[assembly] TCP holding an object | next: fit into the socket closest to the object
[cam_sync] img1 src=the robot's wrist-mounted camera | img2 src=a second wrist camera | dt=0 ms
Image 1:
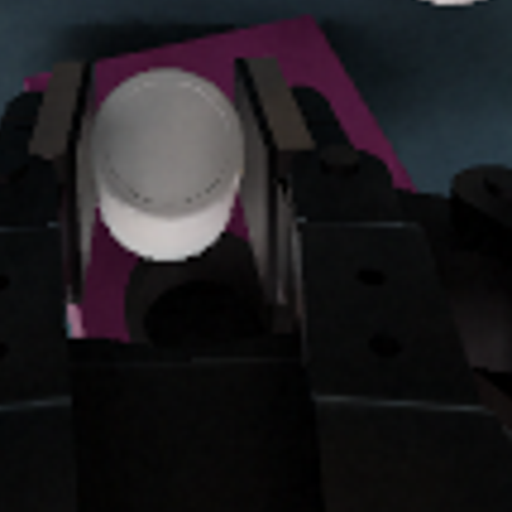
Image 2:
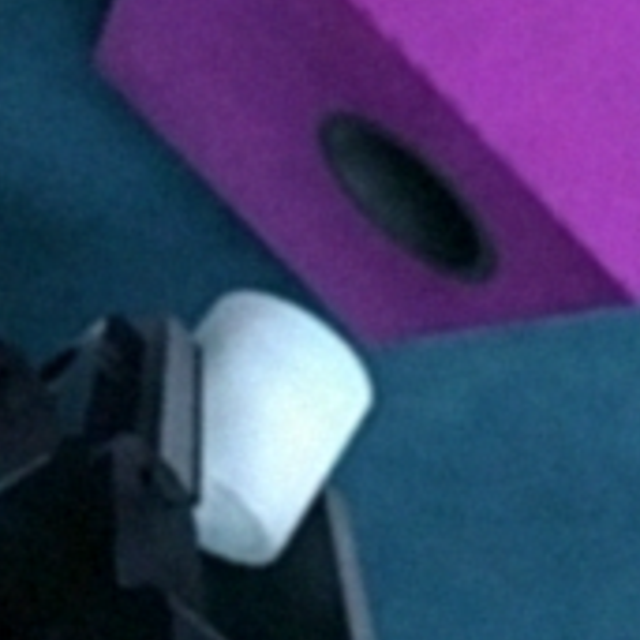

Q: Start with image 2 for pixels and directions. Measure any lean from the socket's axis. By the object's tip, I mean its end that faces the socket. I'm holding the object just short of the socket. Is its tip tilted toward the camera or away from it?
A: Away from the camera.
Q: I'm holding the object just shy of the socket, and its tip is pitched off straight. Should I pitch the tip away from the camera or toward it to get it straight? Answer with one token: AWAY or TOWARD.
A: TOWARD
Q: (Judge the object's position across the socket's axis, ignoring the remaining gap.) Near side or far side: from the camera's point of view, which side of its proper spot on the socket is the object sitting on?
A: Far side
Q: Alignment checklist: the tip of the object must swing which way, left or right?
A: right
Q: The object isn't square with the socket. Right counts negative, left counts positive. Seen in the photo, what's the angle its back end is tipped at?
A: -7.3°
